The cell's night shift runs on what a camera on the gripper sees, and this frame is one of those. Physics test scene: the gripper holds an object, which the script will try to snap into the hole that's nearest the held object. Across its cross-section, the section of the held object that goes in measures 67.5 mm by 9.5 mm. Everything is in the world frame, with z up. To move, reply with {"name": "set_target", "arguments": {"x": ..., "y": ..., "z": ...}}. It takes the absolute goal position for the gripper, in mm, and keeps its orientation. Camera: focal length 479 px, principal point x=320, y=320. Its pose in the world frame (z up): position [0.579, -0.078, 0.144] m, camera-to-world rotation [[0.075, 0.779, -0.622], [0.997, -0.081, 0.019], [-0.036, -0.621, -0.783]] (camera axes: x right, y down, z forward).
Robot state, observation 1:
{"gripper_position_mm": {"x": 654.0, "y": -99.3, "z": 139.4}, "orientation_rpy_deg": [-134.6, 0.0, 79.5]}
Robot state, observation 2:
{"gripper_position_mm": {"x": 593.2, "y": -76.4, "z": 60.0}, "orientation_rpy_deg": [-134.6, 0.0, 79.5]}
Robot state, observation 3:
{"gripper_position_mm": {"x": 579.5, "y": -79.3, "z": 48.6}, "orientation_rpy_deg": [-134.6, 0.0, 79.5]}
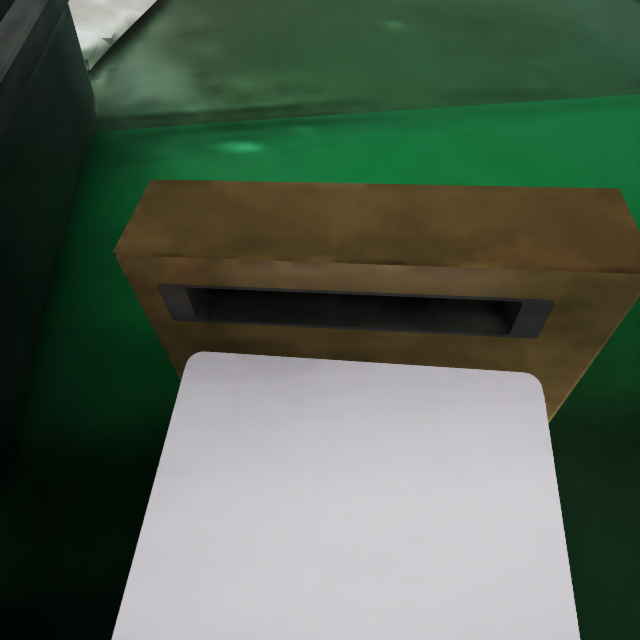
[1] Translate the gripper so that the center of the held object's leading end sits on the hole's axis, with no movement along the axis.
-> {"name": "set_target", "arguments": {"x": 579.0, "y": -82.1, "z": 51.3}}

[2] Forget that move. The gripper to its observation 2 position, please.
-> {"name": "set_target", "arguments": {"x": 593.2, "y": -76.4, "z": 60.0}}
